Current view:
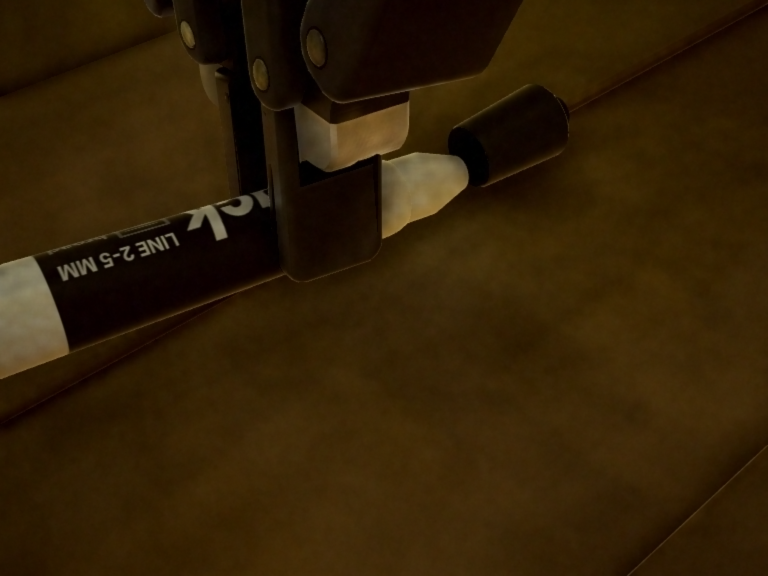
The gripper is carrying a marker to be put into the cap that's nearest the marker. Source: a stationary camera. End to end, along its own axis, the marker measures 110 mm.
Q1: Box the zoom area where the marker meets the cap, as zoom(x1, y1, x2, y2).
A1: zoom(390, 90, 530, 230)
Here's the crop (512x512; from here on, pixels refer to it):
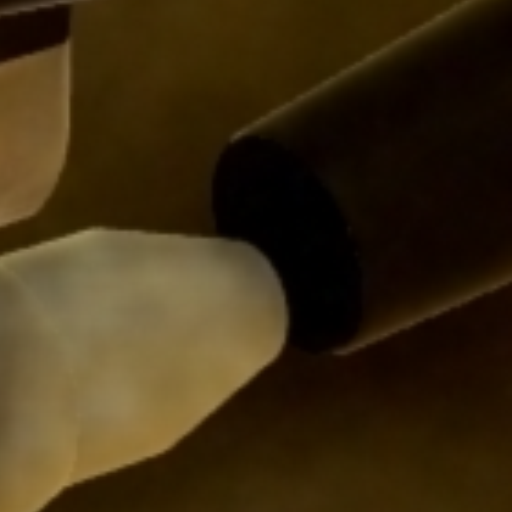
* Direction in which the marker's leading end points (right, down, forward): [0.82, -0.32, 0.47]
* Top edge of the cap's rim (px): [237, 138]
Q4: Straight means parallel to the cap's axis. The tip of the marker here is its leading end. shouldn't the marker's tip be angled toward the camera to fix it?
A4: yes
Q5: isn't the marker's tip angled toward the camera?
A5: no
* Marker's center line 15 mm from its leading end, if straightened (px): [56, 399]
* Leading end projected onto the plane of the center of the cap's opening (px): [279, 285]
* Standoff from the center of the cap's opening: 2.7 mm
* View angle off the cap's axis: 59°
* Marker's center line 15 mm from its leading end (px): [55, 364]
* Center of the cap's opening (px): [288, 244]
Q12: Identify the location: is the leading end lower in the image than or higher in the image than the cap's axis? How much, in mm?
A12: Lower, 2.0 mm
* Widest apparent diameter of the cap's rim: 234 px
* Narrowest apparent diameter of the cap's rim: 123 px
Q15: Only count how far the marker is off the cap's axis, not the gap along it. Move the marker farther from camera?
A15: No
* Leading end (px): [246, 302]
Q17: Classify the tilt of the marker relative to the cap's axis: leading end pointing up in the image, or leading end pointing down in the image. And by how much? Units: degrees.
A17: Down, 7°
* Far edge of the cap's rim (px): [235, 272]
